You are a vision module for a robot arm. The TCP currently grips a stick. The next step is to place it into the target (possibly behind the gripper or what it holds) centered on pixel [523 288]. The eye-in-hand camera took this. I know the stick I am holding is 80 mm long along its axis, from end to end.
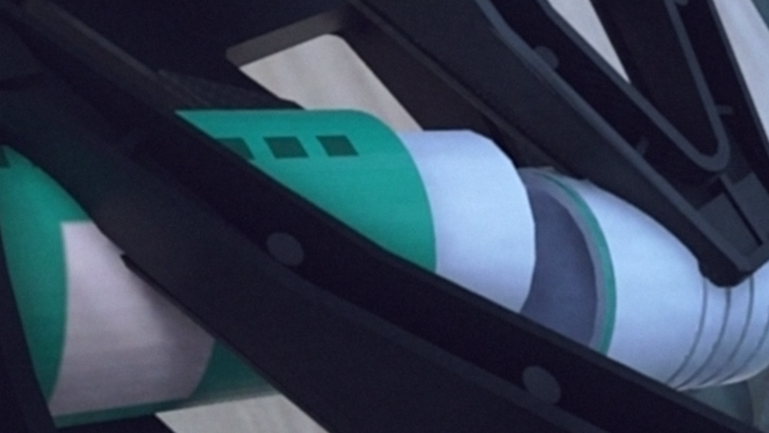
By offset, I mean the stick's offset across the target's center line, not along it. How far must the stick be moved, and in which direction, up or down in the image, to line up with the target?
5.3 mm down
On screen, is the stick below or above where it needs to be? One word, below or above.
above
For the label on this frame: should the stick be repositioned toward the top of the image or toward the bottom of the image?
Bottom
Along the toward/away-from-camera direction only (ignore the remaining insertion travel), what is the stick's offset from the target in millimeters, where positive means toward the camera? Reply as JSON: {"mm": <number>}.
{"mm": 9.2}
